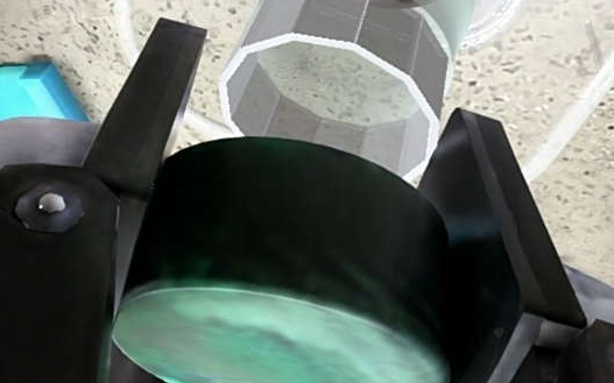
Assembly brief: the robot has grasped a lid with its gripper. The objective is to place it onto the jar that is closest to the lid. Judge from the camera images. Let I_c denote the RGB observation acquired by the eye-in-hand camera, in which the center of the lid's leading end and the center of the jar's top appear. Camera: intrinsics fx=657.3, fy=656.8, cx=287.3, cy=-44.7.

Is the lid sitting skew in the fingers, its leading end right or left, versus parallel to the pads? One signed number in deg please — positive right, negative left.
0.1
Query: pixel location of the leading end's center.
(293, 225)
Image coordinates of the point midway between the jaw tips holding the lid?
(311, 113)
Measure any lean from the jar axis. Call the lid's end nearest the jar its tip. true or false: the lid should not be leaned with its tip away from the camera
false
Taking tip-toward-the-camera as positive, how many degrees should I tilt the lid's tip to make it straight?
-3.1 degrees
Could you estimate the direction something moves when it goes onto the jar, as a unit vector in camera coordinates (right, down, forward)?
[0.28, -0.56, 0.78]
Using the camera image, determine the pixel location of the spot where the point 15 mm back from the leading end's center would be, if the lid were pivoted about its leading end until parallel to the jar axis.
(258, 337)
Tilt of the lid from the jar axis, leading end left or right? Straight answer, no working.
left
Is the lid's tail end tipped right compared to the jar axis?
yes
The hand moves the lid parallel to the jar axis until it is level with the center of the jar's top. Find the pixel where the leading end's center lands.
(326, 120)
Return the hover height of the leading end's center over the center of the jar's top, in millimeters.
18.8 mm
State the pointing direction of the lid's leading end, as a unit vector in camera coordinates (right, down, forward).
[0.16, -0.64, 0.75]
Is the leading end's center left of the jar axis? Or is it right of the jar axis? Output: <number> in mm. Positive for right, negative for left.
0.2
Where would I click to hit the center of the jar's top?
(324, 120)
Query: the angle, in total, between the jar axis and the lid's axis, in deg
8.4 degrees
